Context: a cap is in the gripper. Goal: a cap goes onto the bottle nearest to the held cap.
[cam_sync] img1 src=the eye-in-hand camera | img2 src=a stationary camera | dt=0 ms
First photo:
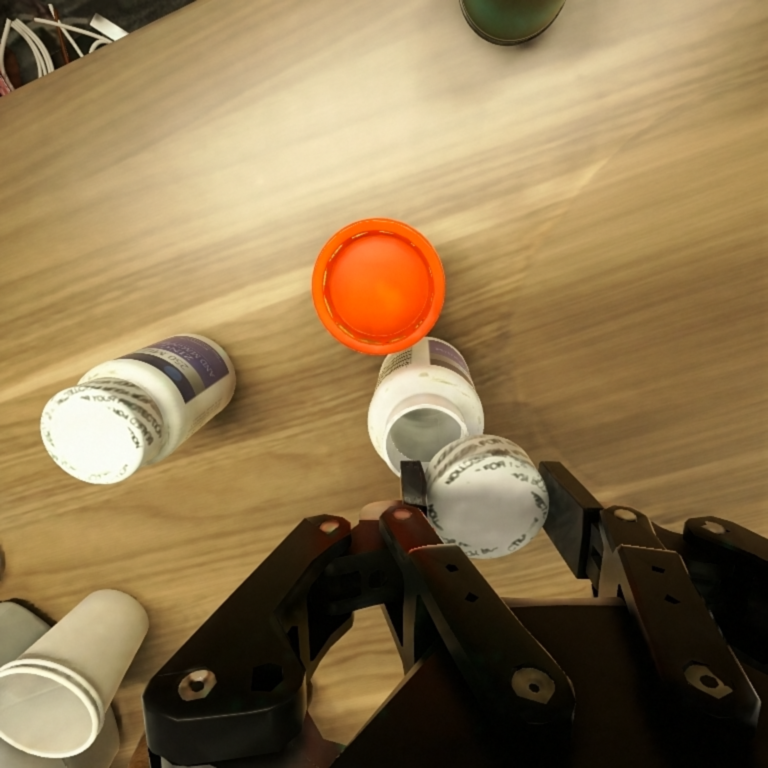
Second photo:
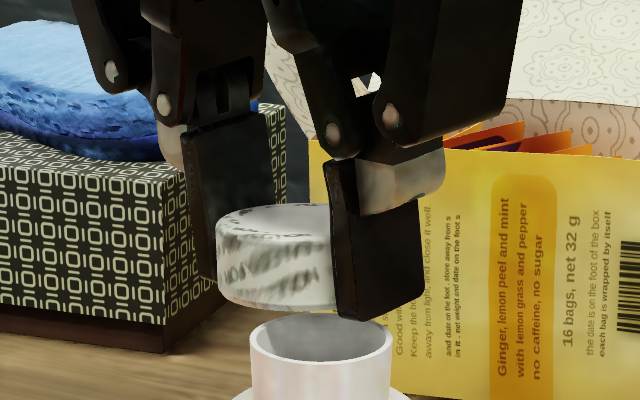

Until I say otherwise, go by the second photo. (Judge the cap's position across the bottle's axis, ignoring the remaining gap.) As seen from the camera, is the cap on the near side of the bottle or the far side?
far
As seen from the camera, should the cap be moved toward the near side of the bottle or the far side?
near
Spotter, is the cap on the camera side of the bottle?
No
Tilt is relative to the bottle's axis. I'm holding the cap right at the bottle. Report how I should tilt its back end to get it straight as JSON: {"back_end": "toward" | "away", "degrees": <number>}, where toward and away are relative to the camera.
{"back_end": "toward", "degrees": 5}
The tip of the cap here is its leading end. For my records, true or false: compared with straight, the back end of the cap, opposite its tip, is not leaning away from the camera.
False
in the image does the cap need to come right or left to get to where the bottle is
right
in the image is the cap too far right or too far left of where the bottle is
too far left
